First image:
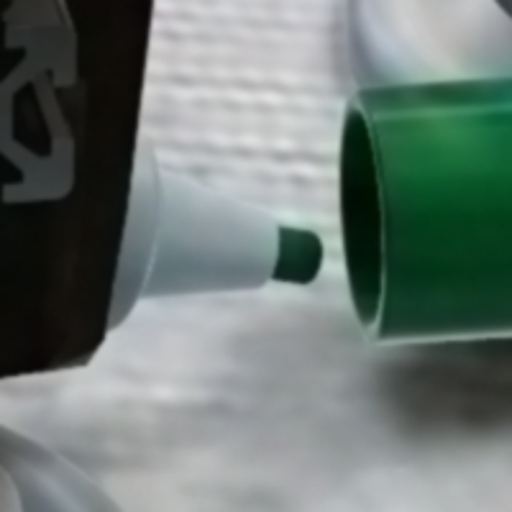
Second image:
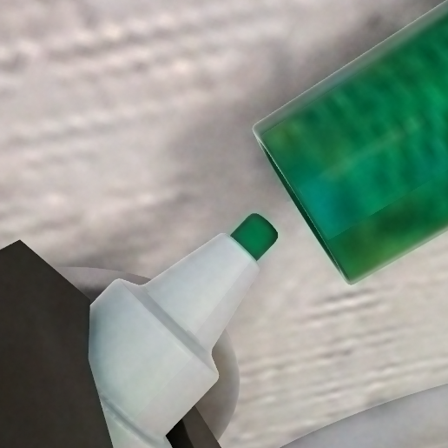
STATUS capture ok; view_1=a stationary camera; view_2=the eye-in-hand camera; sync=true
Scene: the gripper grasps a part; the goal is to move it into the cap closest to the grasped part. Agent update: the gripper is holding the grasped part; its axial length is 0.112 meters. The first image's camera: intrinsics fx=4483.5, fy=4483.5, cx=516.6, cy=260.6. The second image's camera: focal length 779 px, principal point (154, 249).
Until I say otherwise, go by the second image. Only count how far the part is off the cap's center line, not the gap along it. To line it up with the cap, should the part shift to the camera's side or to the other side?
the camera's side
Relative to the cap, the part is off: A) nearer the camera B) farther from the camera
B
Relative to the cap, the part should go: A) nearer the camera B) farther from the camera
A
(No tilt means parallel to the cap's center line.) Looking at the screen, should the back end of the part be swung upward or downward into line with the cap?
upward
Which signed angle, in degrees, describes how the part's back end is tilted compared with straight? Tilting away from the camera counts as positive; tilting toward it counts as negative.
-9°
